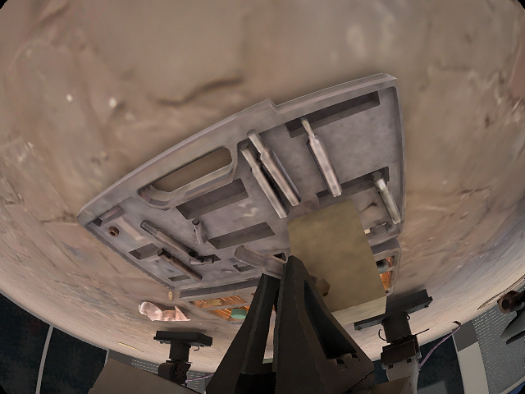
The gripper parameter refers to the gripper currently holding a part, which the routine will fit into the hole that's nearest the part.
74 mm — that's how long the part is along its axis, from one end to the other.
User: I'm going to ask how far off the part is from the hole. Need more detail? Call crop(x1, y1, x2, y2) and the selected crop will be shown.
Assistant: crop(260, 230, 360, 330)
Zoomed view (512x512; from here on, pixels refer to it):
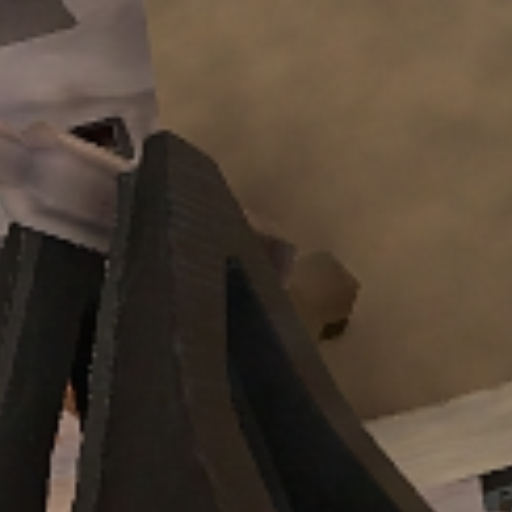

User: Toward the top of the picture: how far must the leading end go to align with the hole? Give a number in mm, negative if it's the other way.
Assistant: -5.6

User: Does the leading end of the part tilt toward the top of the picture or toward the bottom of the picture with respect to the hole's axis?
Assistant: Up

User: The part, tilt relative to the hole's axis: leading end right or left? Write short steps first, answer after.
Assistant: Leading end at (266, 262)
50 mm back along its center line: (49, 179)
If it were straight, that would be at (138, 96)
The difference has a component of 101.4 px left
At about 8.81 px/mm, that's 101.4 / 8.81 = 11.5 mm
Its back end leans asin(11.5 / 50) = 13° that way, so its leading end points right
=> Right

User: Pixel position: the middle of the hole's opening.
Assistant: (308, 298)

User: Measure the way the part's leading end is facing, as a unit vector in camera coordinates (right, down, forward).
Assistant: [0.64, 0.46, 0.62]

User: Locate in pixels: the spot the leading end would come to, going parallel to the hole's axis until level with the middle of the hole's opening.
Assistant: (272, 271)
